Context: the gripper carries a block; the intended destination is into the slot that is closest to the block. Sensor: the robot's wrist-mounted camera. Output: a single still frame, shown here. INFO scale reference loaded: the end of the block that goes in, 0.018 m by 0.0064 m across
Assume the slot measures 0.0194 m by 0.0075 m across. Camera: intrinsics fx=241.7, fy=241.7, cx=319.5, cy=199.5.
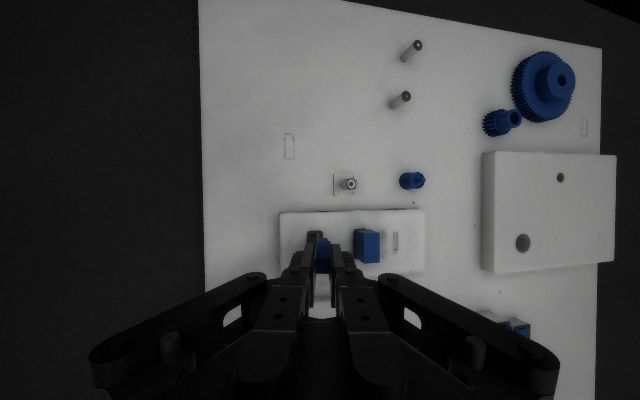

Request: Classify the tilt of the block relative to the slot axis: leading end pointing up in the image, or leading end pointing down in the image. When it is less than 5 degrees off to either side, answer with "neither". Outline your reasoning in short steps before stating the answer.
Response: Leading end at (322, 249)
20 mm back along its center line: (322, 261)
If it were straight, that would be at (330, 257)
The difference has a component of 4.4 px down in the image
At about 1.57 px/mm, that's 4.4 / 1.57 = 2.8 mm
Its rear end leans asin(2.8 / 20) = 8° that way, so its leading end points up in the image
Final answer: up
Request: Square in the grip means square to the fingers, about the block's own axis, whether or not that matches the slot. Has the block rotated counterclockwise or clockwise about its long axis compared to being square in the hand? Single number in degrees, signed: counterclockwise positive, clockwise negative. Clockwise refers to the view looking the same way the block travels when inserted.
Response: -2
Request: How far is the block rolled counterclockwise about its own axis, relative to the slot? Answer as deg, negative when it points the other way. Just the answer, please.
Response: -1
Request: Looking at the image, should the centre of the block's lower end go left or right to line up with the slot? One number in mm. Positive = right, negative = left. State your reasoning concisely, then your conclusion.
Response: Leading end at (322, 249), slot at (315, 247)
Gap along the axis ≈ 3.3 mm
Pushed straight in, it lands at (321, 248)
Its miss has a component of 6.5 px right
Scale that way ≈ 1.35 px/mm
Offset = 6.5 / 1.35 = 4.8 mm
Final answer: -4.8
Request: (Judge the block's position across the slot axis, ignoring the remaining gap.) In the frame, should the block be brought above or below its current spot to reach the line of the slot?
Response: Above
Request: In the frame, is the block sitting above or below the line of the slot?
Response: Below
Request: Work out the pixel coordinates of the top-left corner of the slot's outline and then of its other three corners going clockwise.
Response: (309, 233), (320, 233), (320, 259), (310, 260)
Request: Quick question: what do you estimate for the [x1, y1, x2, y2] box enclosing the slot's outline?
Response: [309, 233, 320, 260]
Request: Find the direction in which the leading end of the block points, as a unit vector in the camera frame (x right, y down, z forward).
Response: [0.01, -0.17, 0.99]
